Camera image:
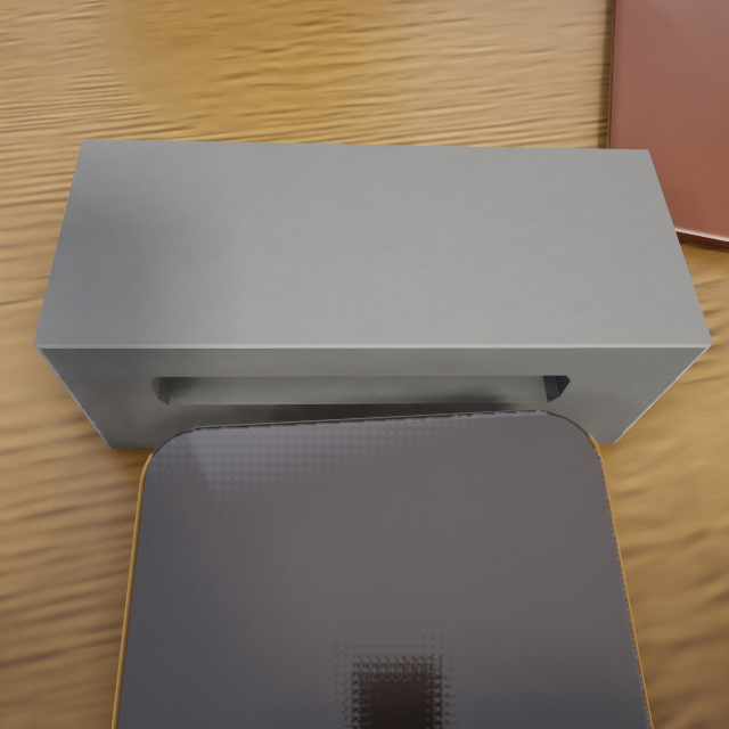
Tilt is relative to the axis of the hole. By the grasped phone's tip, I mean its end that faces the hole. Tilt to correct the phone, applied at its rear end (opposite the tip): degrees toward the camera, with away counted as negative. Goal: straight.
4.0°
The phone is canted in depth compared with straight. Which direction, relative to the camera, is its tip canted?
Toward the camera
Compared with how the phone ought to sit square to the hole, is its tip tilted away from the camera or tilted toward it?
Toward it
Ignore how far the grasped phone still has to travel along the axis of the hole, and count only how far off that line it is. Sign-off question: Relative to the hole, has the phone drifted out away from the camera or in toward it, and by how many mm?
In toward the camera, 8.4 mm
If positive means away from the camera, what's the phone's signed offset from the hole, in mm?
-8.4 mm
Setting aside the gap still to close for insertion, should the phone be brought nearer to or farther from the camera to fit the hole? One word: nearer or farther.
farther
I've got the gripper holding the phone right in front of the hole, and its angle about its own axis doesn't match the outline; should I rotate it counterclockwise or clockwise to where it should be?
Rotate it 7.0° clockwise.
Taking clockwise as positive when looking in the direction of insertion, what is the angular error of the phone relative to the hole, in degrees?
-7.0°
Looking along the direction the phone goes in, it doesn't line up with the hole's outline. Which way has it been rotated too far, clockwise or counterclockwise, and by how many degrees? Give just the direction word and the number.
counterclockwise 7.0
